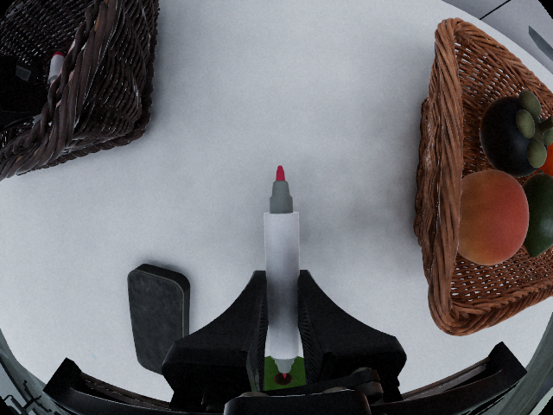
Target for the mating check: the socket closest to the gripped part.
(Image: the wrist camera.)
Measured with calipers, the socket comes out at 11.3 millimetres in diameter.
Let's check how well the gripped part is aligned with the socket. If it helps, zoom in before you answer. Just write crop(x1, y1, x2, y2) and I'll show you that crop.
crop(240, 315, 340, 415)
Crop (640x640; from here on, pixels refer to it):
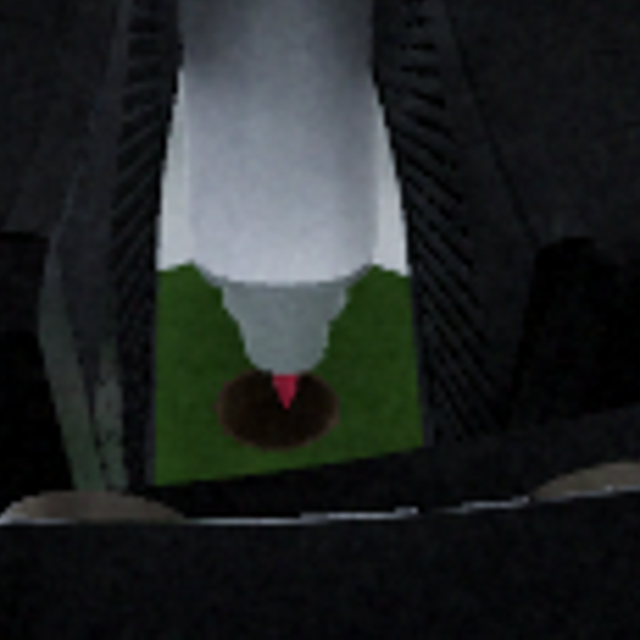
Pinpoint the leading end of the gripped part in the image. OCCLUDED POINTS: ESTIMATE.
(286, 405)
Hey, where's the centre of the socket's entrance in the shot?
(276, 407)
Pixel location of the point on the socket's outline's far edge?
(277, 368)
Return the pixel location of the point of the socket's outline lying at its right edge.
(334, 406)
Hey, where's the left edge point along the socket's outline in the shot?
(219, 406)
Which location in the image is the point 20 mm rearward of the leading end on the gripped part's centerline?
(284, 256)
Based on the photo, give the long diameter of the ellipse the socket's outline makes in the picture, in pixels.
115
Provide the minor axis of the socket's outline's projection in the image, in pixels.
77
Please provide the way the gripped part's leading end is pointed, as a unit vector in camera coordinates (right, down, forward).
[0.03, 1.00, 0.05]
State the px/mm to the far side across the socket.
6.9
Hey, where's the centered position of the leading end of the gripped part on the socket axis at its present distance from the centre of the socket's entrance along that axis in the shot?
(277, 375)
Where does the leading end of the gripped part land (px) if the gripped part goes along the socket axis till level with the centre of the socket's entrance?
(286, 436)
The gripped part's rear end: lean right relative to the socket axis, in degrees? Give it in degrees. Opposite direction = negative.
-1
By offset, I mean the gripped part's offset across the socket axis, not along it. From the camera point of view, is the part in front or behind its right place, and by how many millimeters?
In front, 4.1 mm
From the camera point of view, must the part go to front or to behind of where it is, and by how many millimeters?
To behind, 4.1 mm
